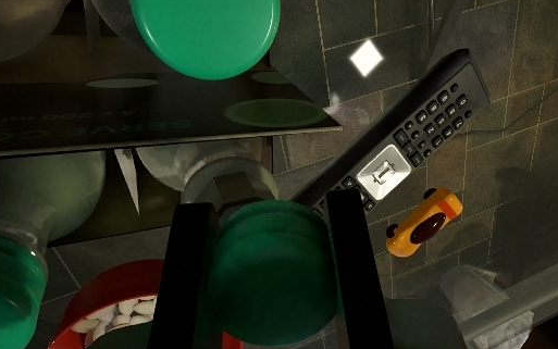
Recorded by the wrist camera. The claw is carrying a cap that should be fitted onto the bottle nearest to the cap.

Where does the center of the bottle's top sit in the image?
(245, 234)
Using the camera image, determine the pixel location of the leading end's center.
(274, 248)
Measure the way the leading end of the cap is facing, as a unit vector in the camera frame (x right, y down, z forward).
[-0.10, -0.50, 0.86]
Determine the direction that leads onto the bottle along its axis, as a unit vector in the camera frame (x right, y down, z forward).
[-0.37, -0.49, 0.79]
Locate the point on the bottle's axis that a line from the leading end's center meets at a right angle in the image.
(257, 261)
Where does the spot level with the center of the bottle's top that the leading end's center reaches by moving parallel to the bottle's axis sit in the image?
(261, 221)
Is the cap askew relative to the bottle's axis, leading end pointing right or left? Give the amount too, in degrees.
15° right
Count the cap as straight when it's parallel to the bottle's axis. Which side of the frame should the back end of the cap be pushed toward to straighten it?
Right
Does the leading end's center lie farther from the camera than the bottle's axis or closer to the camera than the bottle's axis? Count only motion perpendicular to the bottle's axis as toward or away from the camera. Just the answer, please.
closer
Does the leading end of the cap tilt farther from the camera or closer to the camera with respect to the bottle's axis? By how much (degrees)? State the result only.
6° farther
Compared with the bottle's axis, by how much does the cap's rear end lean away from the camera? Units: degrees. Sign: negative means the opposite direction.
-6
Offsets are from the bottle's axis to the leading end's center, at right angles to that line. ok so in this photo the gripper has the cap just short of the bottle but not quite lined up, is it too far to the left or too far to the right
too far to the right
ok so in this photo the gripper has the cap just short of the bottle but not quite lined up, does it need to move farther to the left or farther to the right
farther to the left
